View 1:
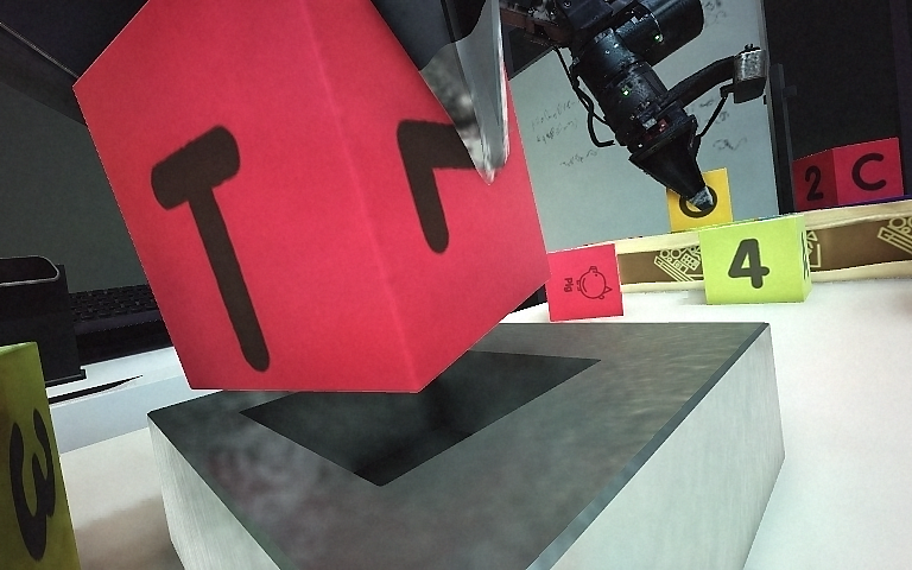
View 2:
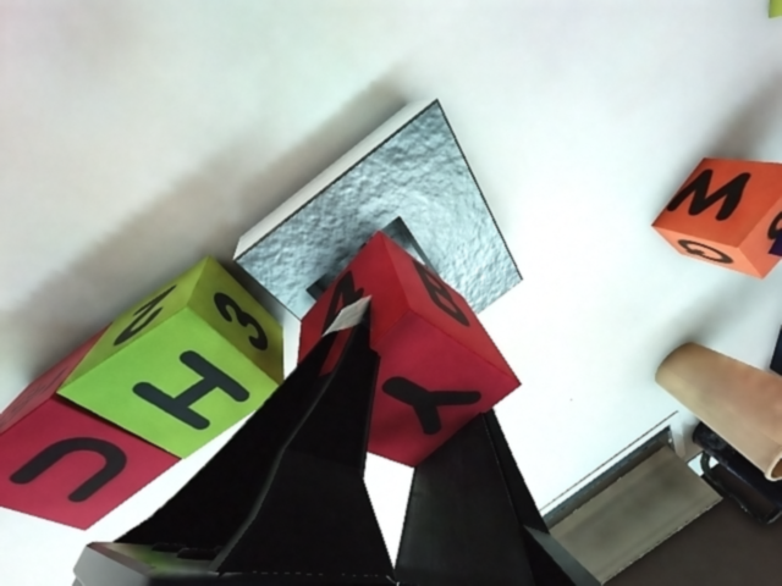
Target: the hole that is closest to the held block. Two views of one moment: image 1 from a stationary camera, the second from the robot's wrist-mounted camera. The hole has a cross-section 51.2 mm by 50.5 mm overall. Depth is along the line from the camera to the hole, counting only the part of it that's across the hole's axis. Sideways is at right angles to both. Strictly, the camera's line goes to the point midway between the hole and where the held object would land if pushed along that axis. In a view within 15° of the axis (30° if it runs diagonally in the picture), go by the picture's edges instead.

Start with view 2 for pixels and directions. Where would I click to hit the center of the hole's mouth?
(384, 293)
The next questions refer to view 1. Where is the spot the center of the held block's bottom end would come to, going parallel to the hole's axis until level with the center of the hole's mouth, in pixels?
(397, 390)
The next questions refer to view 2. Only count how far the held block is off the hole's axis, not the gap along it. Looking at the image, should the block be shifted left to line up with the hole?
No
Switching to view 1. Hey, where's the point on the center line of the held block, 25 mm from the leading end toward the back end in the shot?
(349, 199)
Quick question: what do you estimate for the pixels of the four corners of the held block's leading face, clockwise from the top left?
(188, 391), (375, 303), (553, 278), (419, 394)
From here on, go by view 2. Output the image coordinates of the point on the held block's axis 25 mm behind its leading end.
(395, 346)
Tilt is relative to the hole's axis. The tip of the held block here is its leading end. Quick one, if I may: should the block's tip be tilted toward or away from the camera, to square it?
Away
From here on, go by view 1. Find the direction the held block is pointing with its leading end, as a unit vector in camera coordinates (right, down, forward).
[0.25, 0.96, 0.16]
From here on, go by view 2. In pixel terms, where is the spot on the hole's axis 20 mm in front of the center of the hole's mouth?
(398, 314)
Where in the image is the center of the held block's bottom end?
(384, 307)
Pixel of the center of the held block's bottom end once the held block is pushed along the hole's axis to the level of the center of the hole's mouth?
(377, 294)
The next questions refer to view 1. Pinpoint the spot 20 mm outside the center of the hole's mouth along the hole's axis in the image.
(400, 284)
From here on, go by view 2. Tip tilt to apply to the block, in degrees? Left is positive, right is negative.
+8°
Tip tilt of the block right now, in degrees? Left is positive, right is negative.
-8°
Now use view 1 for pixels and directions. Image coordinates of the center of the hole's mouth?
(417, 386)
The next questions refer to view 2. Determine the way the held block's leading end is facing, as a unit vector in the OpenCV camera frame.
[-0.18, -0.53, 0.83]
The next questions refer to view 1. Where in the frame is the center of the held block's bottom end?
(388, 329)
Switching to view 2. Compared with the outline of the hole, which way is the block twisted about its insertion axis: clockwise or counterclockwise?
It's twisted counterclockwise.
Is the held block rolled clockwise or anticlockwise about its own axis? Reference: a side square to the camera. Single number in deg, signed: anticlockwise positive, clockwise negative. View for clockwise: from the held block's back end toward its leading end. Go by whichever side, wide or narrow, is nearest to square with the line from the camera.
35
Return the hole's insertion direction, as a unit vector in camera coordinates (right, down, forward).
[-0.30, -0.44, 0.85]
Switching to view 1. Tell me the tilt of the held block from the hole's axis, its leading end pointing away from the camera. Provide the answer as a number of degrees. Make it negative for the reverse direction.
5
